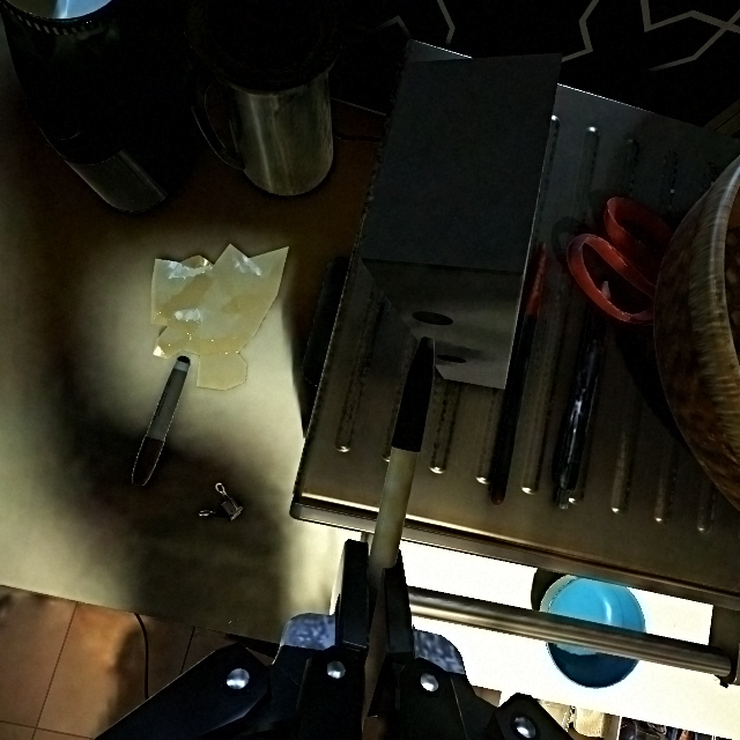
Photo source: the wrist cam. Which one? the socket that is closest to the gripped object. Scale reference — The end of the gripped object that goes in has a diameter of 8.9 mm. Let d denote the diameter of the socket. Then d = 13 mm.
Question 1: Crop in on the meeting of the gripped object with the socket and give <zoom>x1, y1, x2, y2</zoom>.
<zoom>340, 260, 530, 450</zoom>
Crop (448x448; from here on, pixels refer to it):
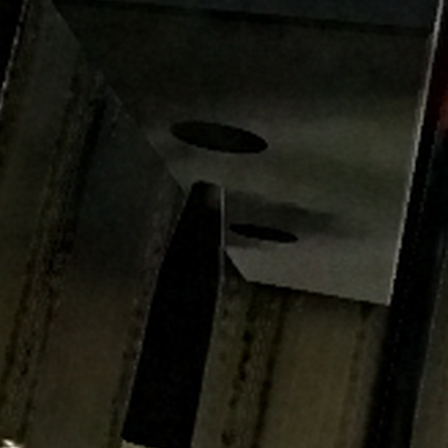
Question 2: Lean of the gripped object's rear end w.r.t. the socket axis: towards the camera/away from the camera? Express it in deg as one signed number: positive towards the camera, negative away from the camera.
-2
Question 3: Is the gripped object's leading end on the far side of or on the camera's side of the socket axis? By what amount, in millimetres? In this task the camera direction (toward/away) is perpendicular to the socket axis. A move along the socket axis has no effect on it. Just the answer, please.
2 mm to the camera's side
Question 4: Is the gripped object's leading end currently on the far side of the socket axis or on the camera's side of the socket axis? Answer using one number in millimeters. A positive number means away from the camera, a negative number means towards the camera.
-2
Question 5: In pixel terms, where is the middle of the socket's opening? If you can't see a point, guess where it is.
(217, 138)
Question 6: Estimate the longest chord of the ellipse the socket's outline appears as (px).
100
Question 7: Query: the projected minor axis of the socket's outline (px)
27
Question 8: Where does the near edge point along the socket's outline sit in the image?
(220, 123)
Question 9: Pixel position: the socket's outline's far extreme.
(214, 150)
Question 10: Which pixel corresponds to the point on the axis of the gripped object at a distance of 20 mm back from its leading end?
(177, 337)
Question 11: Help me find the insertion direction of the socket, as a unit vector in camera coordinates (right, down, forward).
[0.21, -0.97, 0.12]
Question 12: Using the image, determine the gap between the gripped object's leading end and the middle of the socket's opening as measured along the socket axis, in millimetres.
7
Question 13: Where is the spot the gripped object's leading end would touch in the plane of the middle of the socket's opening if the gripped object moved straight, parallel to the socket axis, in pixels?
(218, 134)
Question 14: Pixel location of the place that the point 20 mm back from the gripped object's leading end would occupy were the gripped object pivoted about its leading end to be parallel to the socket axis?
(177, 336)
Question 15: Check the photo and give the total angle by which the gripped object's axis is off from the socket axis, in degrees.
2
